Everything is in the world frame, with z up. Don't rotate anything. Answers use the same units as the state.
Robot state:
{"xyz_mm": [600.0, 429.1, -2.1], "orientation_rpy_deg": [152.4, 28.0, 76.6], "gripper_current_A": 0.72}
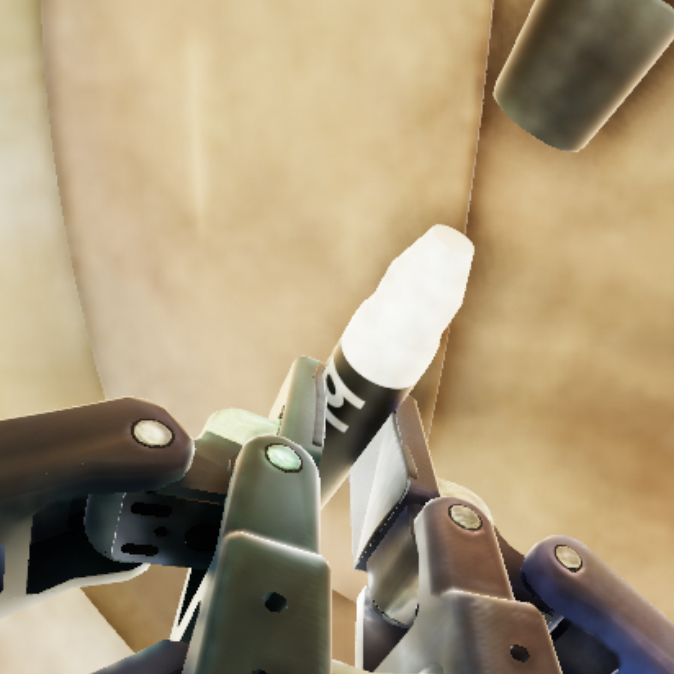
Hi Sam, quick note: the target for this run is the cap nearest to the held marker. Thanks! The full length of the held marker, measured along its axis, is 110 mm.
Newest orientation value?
[152.4, 28.0, 76.6]
